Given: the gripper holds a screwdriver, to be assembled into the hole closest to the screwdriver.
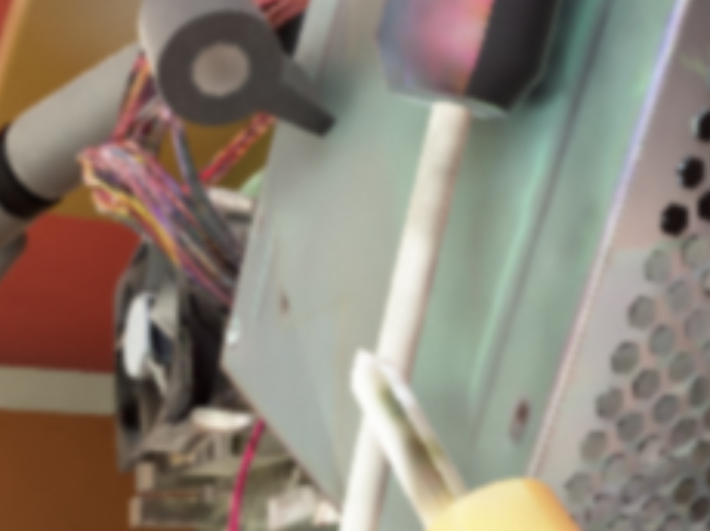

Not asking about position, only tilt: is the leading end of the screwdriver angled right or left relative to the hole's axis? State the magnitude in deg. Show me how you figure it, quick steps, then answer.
Leading end at x=358, y=349
20 mm back along its center line: x=425, y=470
If it were straight, that would be at x=419, y=471
The difference has a component of 6.6 px right
At about 9.63 px/mm, that's 6.6 / 9.63 = 0.7 mm
Its tail end leans asin(0.7 / 20) = 2° that way, so its leading end points left
Answer: 2° left
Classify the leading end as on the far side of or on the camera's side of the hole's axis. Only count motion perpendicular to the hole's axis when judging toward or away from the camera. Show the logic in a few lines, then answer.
Leading end at x=358, y=349, hole at x=220, y=69
Gap along the axis ≈ 69.7 mm
Pushed straight in, it lands at x=236, y=98
Its miss has a component of 32.5 px away from the camera
Scale that way ≈ 5.06 px/mm
Offset = 32.5 / 5.06 = 6.4 mm
Answer: far side
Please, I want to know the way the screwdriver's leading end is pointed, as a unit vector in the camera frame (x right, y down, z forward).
[-0.42, -0.70, 0.58]
